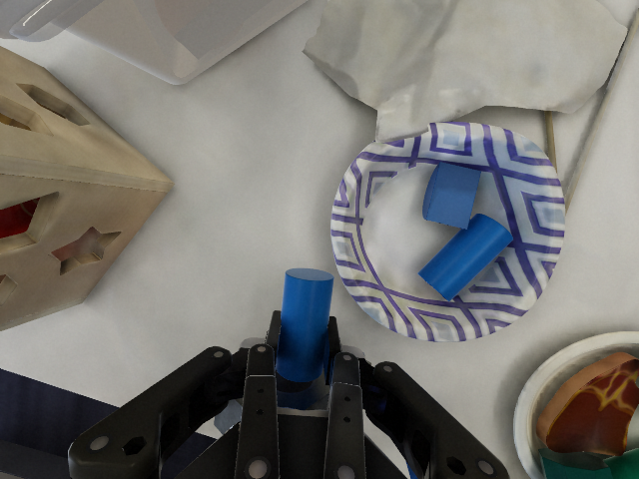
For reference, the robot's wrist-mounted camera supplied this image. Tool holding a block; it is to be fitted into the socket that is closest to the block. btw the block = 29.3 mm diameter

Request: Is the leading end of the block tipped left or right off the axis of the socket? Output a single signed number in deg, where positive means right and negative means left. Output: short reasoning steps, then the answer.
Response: Leading end at [299, 367]
50 mm back along its center line: [307, 290]
If it were straight, that would be at [308, 290]
The difference has a component of 0.9 px left
At about 1.67 px/mm, that's 0.9 / 1.67 = 0.5 mm
Its tail end leans asin(0.5 / 50) = 1° that way, so its leading end points right
Answer: 1

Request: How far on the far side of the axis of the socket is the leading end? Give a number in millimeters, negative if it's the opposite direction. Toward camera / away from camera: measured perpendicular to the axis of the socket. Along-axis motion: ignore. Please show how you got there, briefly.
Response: Leading end at [299, 367], socket at [289, 376]
Gap along the axis ≈ 6.9 mm
Pushed straight in, it lands at [298, 377]
Its miss has a component of 0.4 px to the near side
Scale that way ≈ 0.99 px/mm
Offset = 0.4 / 0.99 = 0.4 mm
Answer: -0.4

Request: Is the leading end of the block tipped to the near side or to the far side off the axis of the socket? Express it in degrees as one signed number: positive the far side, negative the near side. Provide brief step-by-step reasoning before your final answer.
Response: If it were straight, the block would be seen about 58° from end-on
It's seen about 58° from end-on
Its tail end leans 58 - 58 = 0°
Answer: 0
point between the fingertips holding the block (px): [303, 327]
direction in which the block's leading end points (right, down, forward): [-0.11, 0.99, 0.12]
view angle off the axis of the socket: 57 deg
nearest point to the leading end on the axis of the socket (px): [290, 366]
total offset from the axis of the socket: 5.6 mm
